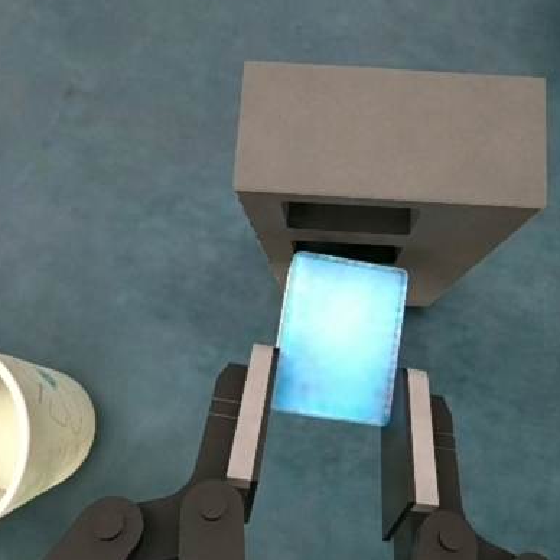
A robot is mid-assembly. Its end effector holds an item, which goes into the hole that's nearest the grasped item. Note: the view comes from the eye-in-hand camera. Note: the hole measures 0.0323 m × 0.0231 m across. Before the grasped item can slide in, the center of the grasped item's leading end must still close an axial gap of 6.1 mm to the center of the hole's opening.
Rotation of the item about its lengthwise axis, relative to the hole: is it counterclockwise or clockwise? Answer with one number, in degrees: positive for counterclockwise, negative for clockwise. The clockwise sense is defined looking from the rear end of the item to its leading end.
-8
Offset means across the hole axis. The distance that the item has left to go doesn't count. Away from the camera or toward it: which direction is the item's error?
Toward the camera.
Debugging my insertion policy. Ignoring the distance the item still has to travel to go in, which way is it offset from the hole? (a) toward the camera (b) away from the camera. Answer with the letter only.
a
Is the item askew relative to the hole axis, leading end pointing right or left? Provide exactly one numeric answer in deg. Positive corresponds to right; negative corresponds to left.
+5
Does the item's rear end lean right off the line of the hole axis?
no
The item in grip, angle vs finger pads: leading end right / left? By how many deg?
0 degrees
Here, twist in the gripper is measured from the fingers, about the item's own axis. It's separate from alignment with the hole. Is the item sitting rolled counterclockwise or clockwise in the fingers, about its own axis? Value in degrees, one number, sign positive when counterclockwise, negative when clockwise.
-1
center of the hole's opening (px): [345, 252]
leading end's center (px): [346, 266]
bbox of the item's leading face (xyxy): [290, 248, 409, 282]
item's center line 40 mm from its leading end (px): [325, 407]
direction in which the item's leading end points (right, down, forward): [0.15, -0.97, 0.19]
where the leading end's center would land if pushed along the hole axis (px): [347, 246]
